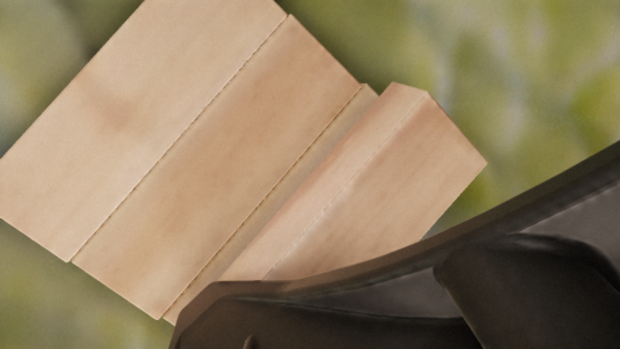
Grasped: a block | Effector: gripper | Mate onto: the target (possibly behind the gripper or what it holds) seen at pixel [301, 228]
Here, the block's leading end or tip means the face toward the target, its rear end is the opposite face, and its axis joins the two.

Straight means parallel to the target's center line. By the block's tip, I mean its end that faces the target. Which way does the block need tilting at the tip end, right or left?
Right

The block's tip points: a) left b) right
a

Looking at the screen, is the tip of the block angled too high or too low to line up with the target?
Too high

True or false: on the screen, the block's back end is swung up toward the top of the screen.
False

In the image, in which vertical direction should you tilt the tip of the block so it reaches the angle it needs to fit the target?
Down

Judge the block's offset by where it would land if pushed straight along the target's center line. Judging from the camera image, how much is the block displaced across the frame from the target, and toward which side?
3.0 mm toward the right

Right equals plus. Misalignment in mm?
3.0 mm
